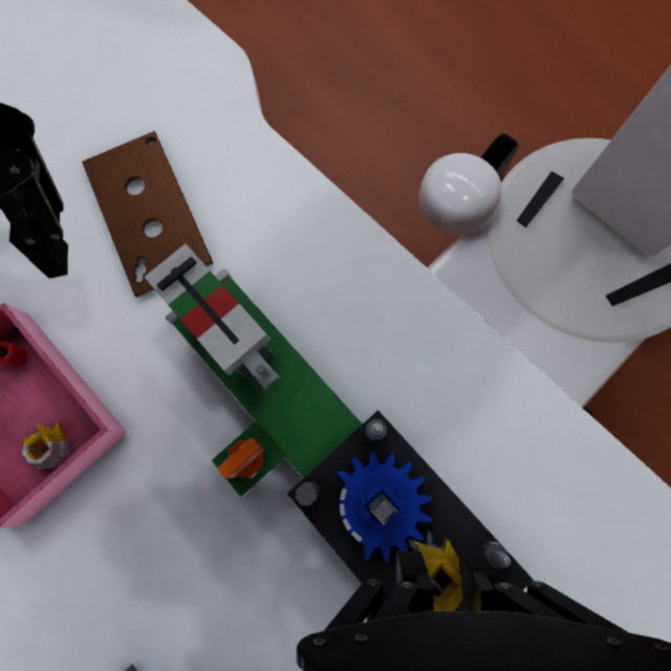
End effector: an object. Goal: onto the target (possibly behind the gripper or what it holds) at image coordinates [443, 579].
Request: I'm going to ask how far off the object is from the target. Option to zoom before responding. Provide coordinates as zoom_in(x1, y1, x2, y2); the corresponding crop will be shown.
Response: zoom_in(340, 490, 490, 640)
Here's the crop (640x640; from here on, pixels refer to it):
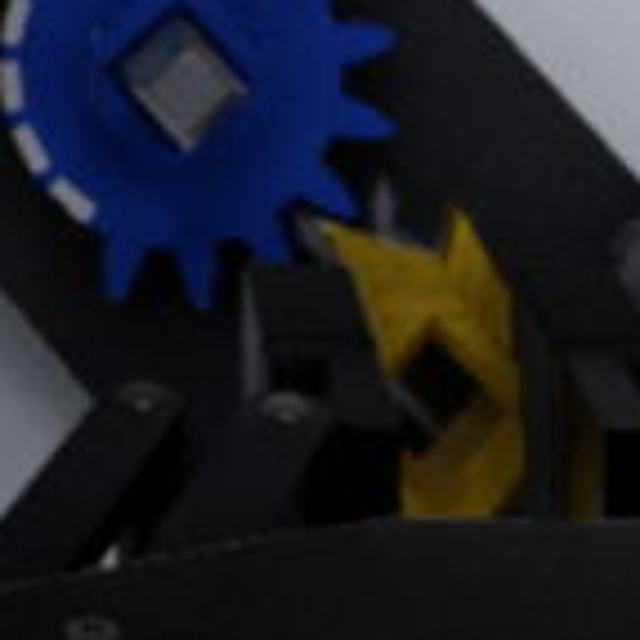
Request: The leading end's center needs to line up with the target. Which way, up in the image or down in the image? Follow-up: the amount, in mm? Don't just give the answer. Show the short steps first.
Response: Leading end at (412, 382), target at (442, 382)
Gap along the axis ≈ 2.0 mm
Pushed straight on, it lands at (408, 377)
Its miss has a component of 5.2 px up in the image
Scale that way ≈ 12.06 px/mm
Offset = 5.2 / 12.06 = 0.4 mm
Answer: 0.4 mm down
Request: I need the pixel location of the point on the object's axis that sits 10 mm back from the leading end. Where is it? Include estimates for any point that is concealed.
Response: (430, 406)
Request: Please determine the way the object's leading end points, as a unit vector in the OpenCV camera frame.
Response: [0.03, 0.24, 0.97]
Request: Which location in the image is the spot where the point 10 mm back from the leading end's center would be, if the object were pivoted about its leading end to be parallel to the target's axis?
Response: (430, 407)
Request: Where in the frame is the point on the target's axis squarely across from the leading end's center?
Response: (446, 387)
